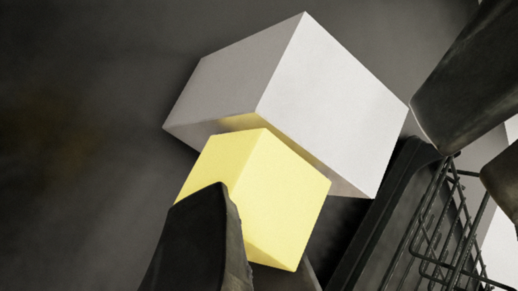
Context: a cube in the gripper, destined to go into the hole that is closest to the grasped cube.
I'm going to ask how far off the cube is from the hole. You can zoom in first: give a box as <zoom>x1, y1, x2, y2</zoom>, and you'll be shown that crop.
<zoom>140, 0, 430, 290</zoom>
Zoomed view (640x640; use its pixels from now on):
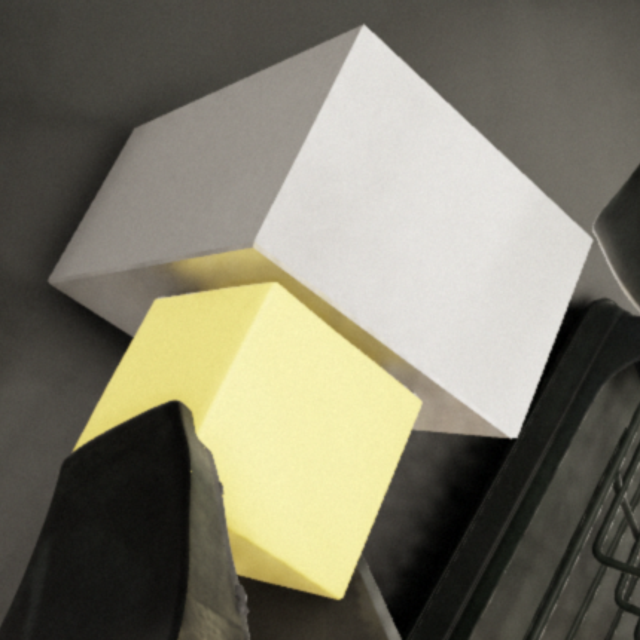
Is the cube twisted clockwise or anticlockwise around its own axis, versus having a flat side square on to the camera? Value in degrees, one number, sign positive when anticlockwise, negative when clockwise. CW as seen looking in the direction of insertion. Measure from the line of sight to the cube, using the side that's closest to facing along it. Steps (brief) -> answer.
Across its leading end, its midline runs from [210, 287] to [354, 400]
Square to the camera, that would run from [191, 301] to [381, 392]
So it's rolled about 33° clockwise
Answer: -33
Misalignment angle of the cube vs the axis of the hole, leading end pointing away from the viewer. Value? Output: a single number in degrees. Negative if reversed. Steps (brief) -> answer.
If it were straight, the cube would be seen about 73° from end-on
It's seen about 70° from end-on
Its back end leans 73 - 70 = 3° toward the viewer, so its leading end points away from the viewer
Answer: 3
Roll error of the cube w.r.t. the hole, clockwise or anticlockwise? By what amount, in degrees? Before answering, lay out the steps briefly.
Across its leading end, its midline runs from [210, 287] to [354, 400]
Matched to the hole, that would run from [207, 288] to [357, 400]
So it's rolled about 3° clockwise
Answer: 3° clockwise
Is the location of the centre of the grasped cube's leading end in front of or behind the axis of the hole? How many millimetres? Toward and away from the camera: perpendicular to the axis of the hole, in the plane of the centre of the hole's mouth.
13.5 mm in front
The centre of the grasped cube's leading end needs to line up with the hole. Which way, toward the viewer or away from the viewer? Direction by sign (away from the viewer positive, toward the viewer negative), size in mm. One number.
13.5
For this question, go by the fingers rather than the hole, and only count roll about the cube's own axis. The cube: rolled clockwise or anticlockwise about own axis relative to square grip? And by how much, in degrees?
10° anticlockwise
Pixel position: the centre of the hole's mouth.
[284, 345]
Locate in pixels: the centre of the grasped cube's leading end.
[286, 346]
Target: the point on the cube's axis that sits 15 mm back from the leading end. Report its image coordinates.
[247, 426]
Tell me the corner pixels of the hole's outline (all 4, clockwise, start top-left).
[155, 296], [263, 283], [423, 399], [299, 392]
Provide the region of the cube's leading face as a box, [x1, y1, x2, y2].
[154, 277, 427, 401]
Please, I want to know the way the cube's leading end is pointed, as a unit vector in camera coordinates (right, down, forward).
[0.41, -0.84, 0.36]
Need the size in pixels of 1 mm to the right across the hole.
5.6
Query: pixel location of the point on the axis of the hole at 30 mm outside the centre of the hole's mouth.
[211, 498]
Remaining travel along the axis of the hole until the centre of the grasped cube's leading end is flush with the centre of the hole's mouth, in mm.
4.1 mm
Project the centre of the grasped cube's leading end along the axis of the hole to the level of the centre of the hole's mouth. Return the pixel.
[296, 325]
